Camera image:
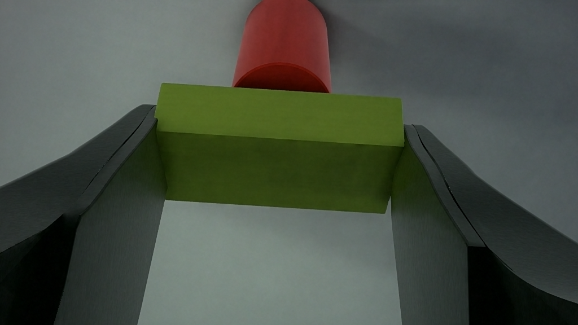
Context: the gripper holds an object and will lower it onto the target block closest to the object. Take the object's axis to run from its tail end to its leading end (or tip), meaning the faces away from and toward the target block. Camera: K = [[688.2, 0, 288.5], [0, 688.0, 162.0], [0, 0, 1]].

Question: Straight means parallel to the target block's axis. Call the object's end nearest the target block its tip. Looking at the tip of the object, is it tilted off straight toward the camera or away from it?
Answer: Toward
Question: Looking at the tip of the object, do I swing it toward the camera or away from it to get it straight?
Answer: Away
